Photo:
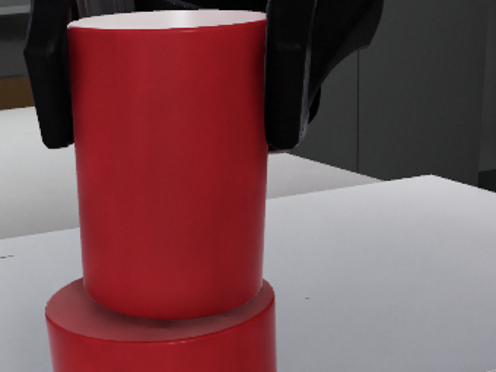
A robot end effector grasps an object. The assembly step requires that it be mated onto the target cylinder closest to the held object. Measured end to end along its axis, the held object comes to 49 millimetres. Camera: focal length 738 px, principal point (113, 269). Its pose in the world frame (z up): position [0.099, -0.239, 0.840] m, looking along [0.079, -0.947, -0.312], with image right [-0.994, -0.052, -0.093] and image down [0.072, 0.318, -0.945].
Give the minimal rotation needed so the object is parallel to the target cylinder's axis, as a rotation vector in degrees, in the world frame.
[5, 3, 0]
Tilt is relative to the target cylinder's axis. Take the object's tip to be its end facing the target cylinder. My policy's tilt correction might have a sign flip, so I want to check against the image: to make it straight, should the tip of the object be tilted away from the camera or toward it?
The tip should be tilted toward the camera.
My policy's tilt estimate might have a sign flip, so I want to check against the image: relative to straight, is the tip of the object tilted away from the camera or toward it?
The tip is tilted away from the camera.
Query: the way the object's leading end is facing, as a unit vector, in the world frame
[0.06, -0.09, -0.99]
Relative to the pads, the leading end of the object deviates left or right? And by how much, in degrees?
0.4 degrees right
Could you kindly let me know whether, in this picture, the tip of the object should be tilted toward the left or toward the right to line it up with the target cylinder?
The tip should be tilted toward the right.
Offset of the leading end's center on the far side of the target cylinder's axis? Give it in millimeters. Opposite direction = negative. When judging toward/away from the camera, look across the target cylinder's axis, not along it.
+1.2
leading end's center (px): (172, 280)
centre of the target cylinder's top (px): (158, 295)
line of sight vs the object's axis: 65.7 degrees
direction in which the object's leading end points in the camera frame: [0.04, 0.92, 0.40]
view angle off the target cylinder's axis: 69.5 degrees
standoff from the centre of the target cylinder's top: 2.5 mm
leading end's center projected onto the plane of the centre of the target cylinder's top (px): (172, 292)
